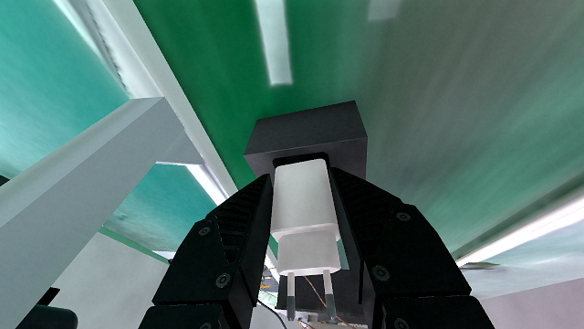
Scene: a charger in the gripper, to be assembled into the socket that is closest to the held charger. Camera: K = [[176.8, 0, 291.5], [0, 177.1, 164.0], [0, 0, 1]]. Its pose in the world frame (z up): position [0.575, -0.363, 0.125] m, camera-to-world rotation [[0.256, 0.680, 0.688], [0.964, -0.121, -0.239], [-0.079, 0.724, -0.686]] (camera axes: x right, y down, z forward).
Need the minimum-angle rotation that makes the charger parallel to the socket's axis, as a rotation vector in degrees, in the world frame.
[5, 0, 0]
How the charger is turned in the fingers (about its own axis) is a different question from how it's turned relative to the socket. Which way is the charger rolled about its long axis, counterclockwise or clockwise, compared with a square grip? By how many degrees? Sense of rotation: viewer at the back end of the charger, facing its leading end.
counterclockwise, 7°
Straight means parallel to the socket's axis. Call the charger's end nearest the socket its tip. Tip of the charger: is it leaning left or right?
Left.
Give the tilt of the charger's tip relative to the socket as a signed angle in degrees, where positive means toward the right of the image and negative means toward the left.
-5°
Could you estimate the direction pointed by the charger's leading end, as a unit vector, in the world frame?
[0.01, -0.09, -1.00]
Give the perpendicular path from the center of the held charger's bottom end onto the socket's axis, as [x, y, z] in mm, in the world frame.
[0.0, 0.0, 0.0]
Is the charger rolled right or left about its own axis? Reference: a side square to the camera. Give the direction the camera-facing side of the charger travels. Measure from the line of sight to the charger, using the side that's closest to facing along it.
left
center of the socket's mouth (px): (302, 168)
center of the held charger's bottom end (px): (302, 172)
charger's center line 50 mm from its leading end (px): (305, 233)
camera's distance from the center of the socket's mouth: 14.5 cm
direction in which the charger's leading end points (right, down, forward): [-0.01, -0.71, 0.71]
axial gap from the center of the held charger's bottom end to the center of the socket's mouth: 4.1 mm
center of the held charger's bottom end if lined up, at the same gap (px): (302, 172)
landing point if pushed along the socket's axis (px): (302, 168)
